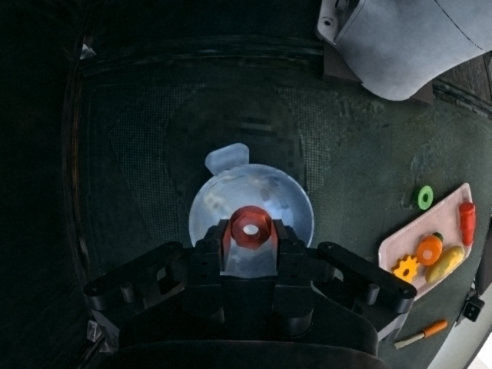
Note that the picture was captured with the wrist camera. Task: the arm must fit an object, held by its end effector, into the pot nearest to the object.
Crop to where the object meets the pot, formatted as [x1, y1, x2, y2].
[140, 90, 390, 340]
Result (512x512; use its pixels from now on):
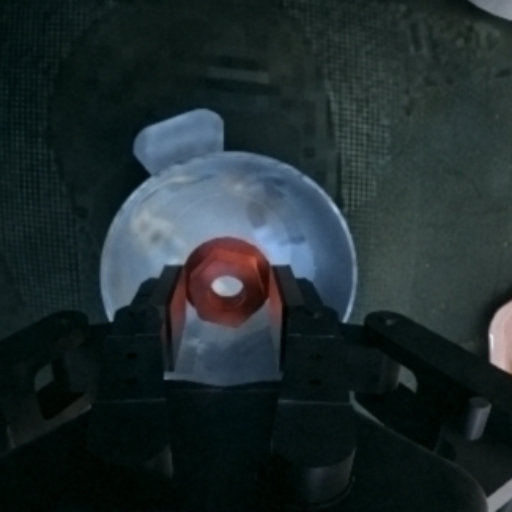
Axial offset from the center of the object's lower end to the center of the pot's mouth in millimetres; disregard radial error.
31 mm
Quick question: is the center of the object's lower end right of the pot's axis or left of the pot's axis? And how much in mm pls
1 mm left
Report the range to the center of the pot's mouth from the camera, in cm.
19.7 cm
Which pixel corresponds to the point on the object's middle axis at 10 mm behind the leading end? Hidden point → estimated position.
(226, 290)
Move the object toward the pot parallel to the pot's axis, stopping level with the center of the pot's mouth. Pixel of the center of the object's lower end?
(226, 258)
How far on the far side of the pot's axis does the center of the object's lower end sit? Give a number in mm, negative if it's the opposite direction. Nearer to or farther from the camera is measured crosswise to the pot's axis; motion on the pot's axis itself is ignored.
-12
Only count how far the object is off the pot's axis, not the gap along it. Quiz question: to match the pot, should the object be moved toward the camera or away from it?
Away from it
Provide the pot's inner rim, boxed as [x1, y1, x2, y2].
[104, 156, 352, 393]
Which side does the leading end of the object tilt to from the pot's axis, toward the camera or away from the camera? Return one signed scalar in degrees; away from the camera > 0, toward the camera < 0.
-4
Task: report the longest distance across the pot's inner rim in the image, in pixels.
248
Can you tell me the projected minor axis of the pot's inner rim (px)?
235
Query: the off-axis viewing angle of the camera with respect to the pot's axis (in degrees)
18
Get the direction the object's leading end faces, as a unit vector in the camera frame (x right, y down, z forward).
[0.03, -0.18, 0.98]
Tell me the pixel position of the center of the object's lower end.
(227, 280)
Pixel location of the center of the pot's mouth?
(229, 284)
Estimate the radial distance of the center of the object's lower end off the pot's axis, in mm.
12
